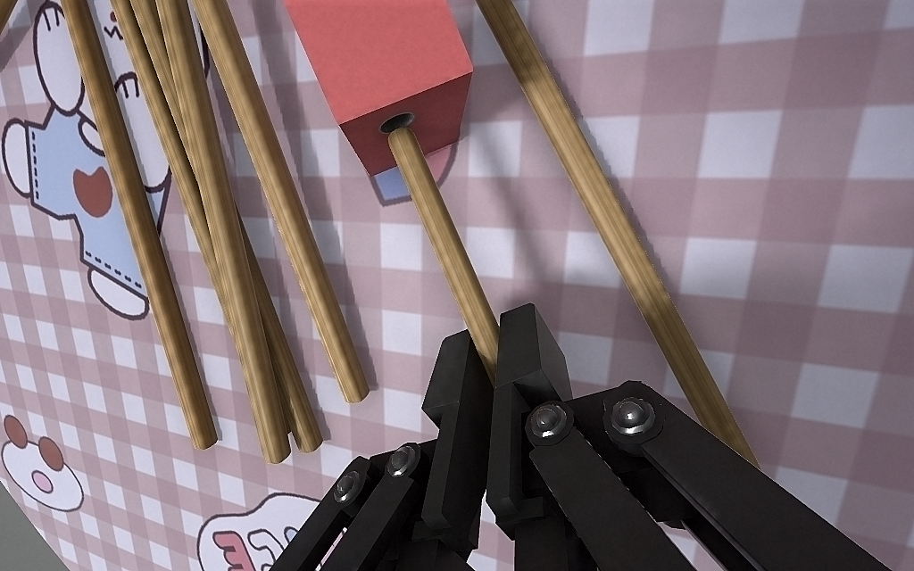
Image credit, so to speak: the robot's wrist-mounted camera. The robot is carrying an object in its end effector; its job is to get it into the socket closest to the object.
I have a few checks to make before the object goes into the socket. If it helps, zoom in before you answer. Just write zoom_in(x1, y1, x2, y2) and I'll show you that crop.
zoom_in(310, 80, 530, 300)
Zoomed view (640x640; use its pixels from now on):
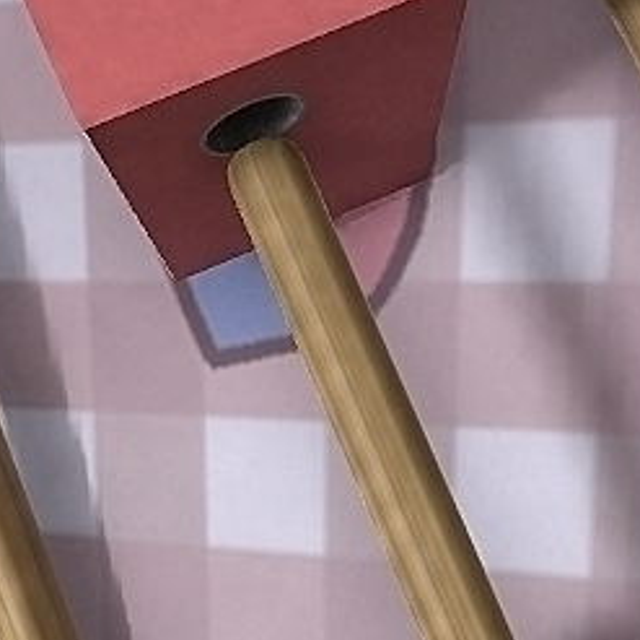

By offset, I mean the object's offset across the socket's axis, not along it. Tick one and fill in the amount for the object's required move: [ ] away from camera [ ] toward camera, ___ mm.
Toward camera, 3.3 mm

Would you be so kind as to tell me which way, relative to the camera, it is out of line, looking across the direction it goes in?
Away from the camera

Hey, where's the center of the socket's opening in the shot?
x=254, y=125

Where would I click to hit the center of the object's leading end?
x=257, y=151

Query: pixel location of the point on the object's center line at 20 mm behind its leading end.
x=382, y=439

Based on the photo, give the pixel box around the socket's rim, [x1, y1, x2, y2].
[205, 96, 302, 152]

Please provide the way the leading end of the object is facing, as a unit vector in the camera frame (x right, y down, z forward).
[-0.40, -0.91, -0.08]

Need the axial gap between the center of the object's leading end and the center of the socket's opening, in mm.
0.3

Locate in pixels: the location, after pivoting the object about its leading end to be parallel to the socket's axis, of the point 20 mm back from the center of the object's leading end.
x=380, y=440

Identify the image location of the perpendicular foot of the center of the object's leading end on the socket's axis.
x=255, y=129

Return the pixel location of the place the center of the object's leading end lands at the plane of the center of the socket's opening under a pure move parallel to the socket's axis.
x=255, y=146
